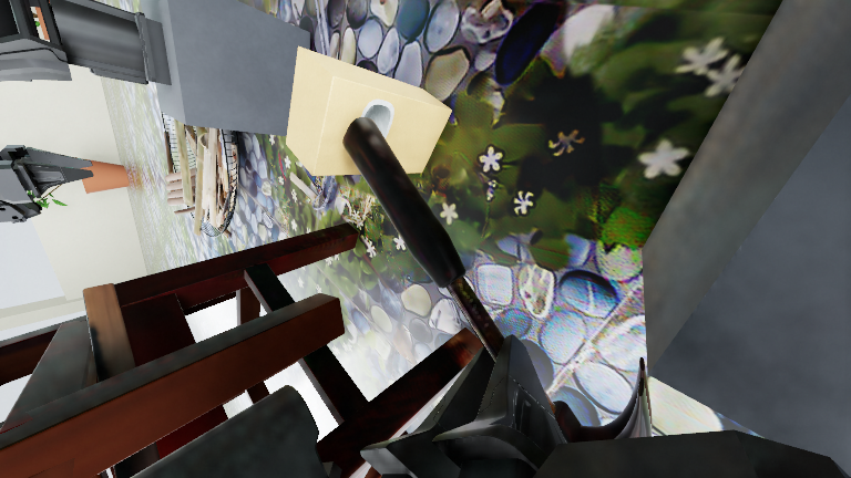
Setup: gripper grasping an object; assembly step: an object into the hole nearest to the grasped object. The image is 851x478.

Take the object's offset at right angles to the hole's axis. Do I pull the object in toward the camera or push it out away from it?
Push it out away from the camera, 12 mm.
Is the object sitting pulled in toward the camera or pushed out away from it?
Pulled in toward the camera, 12 mm.
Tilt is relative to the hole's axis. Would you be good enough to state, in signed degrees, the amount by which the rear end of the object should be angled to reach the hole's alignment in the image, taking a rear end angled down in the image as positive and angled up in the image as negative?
-12°
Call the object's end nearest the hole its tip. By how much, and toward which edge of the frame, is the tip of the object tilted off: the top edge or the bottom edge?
12° toward the top edge
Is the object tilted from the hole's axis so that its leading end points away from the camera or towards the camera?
Towards
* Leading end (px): [357, 132]
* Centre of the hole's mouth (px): [375, 125]
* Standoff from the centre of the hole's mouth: 3 mm
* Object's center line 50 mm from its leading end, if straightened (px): [399, 172]
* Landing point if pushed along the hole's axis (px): [355, 130]
